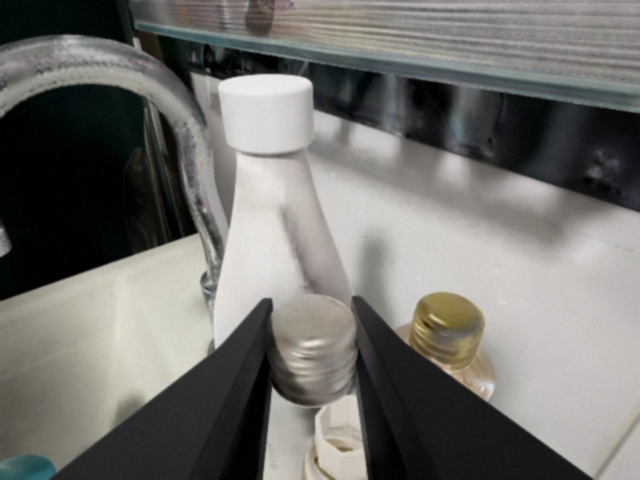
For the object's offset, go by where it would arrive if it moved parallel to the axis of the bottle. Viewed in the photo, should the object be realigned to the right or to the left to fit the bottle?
Right

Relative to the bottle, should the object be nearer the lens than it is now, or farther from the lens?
Nearer
